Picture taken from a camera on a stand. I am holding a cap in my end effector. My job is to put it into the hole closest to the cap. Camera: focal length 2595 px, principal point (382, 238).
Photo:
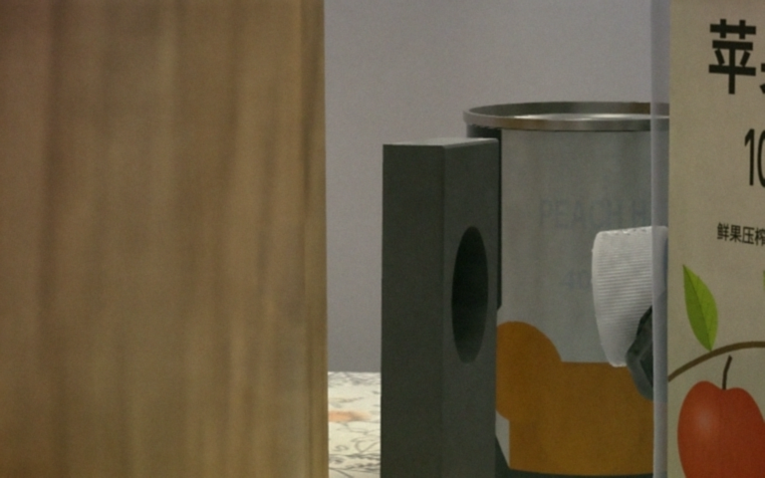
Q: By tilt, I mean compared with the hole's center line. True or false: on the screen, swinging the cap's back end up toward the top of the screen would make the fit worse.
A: True
